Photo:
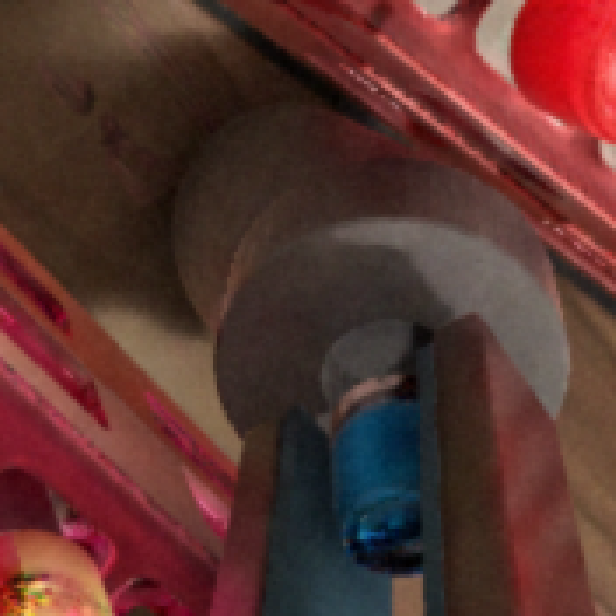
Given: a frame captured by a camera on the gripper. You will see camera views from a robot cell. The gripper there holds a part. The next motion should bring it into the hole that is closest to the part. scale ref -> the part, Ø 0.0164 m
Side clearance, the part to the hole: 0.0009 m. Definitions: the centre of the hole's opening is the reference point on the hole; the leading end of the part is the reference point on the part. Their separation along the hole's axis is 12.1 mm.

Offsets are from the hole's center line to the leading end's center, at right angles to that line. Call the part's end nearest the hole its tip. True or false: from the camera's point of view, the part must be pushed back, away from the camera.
True
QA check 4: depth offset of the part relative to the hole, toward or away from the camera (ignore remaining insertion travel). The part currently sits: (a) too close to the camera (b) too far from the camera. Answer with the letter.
a
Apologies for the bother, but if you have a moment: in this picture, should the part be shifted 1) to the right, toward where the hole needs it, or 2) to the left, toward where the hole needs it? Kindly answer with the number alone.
2
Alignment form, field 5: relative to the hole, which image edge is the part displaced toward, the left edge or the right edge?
Right edge
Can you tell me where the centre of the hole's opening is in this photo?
(391, 379)
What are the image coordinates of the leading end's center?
(398, 425)
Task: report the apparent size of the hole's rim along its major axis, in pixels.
141 px
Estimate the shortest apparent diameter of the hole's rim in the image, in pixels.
115 px
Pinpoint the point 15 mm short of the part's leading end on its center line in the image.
(403, 512)
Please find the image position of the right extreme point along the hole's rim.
(462, 378)
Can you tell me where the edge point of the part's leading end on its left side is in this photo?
(330, 427)
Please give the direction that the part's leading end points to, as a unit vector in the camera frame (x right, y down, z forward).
[-0.03, -0.69, 0.72]
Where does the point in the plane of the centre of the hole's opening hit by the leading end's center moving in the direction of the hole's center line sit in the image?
(397, 367)
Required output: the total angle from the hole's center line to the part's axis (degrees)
3 degrees
